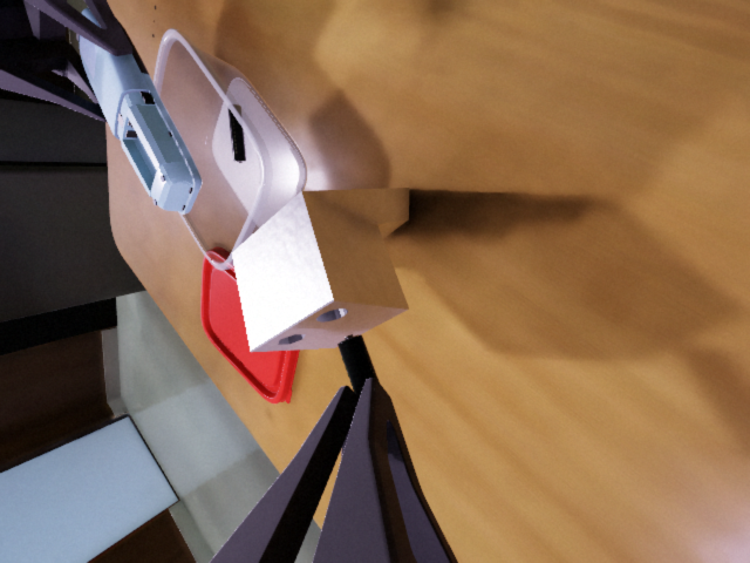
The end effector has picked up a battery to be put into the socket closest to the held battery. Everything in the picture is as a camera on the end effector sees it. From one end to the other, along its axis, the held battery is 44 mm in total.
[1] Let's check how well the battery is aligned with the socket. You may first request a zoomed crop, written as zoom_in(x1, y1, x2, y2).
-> zoom_in(290, 270, 410, 390)
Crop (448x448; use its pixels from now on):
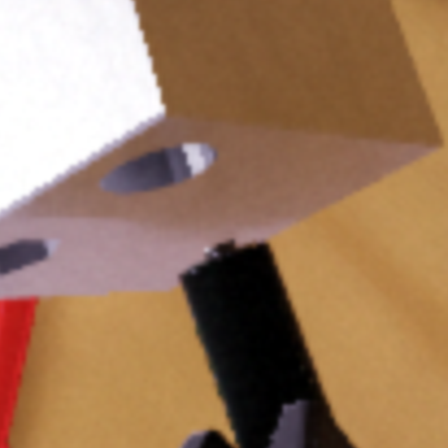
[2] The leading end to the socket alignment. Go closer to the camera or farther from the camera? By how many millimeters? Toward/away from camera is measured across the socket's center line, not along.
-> 0 mm
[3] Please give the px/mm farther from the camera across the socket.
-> 2.8
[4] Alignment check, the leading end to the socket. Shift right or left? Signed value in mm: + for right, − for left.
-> -4
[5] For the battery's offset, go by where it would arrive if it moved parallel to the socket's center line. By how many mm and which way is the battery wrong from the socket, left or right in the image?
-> 4 mm right
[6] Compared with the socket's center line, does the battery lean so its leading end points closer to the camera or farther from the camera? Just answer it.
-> closer
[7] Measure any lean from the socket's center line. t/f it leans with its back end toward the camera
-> false
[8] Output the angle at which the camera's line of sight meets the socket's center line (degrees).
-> 72°
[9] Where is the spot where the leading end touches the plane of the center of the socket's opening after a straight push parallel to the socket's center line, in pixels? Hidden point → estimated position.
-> (192, 159)
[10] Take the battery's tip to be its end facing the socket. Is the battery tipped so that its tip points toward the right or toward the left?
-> Its tip points toward the left.
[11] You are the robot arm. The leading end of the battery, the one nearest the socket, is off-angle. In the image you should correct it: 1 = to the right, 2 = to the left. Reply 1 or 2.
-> 1
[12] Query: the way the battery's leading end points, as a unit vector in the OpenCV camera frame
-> [-0.35, -0.93, 0.13]
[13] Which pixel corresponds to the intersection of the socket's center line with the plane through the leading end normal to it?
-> (183, 256)
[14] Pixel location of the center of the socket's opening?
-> (159, 170)
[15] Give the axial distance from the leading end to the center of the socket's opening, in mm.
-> 10 mm
